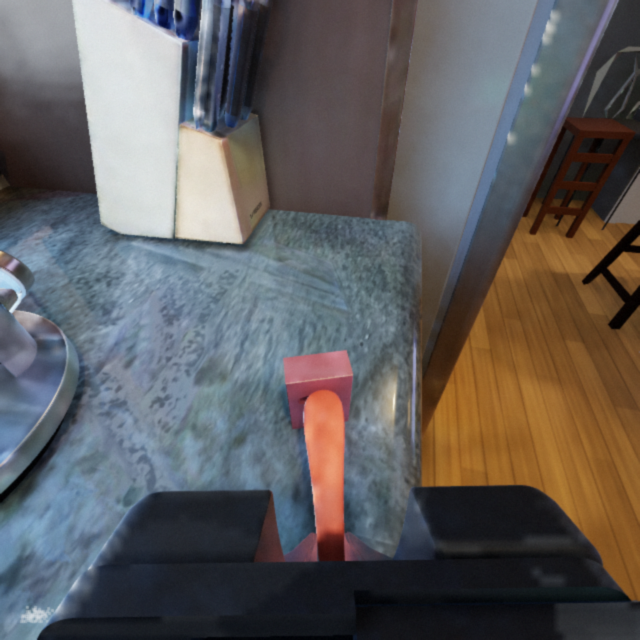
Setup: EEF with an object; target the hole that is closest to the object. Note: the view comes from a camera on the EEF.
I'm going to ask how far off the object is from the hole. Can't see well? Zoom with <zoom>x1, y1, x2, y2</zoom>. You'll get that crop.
<zoom>210, 360, 430, 580</zoom>
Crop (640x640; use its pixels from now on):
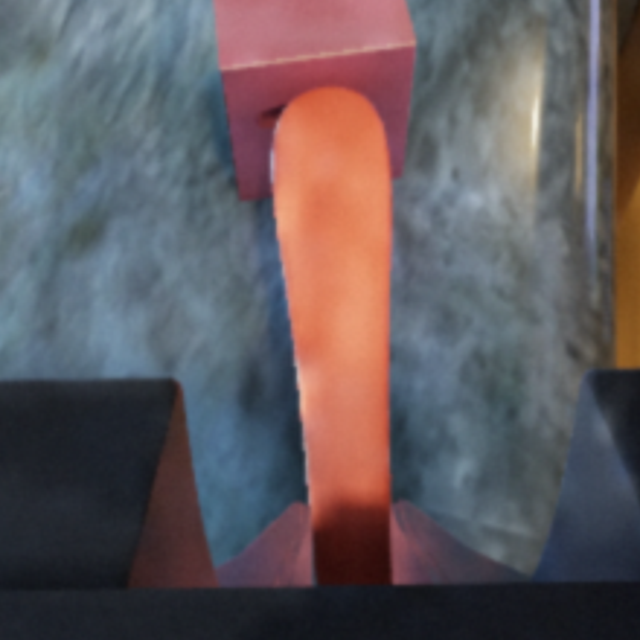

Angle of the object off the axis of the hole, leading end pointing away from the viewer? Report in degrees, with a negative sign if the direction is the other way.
-6

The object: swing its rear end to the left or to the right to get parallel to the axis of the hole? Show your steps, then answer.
Leading end at [328, 91]
50 mm back along its center line: [346, 366]
If it were straight, that would be at [376, 352]
The difference has a component of 31.9 px to the left
At about 6.14 px/mm, that's 31.9 / 6.14 = 5.2 mm
Its rear end leans asin(5.2 / 50) = 6° that way, so its leading end points to the right
Final answer: Right

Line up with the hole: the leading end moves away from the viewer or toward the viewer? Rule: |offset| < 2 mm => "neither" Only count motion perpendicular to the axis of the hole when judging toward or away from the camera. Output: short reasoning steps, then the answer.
Leading end at [328, 91], hole at [311, 110]
Gap along the axis ≈ 0.4 mm
Pushed straight in, it lands at [327, 89]
Its miss has a component of 17.5 px toward the viewer
Scale that way ≈ 2.75 px/mm
Offset = 17.5 / 2.75 = 6.4 mm
Final answer: Away

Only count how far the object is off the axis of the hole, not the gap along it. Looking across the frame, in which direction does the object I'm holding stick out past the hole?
To the right.

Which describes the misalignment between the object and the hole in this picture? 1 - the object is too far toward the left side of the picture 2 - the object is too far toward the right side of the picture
2

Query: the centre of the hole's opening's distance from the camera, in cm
19.6 cm

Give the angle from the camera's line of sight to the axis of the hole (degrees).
58 degrees

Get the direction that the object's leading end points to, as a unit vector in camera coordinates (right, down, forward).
[-0.06, -0.76, 0.64]
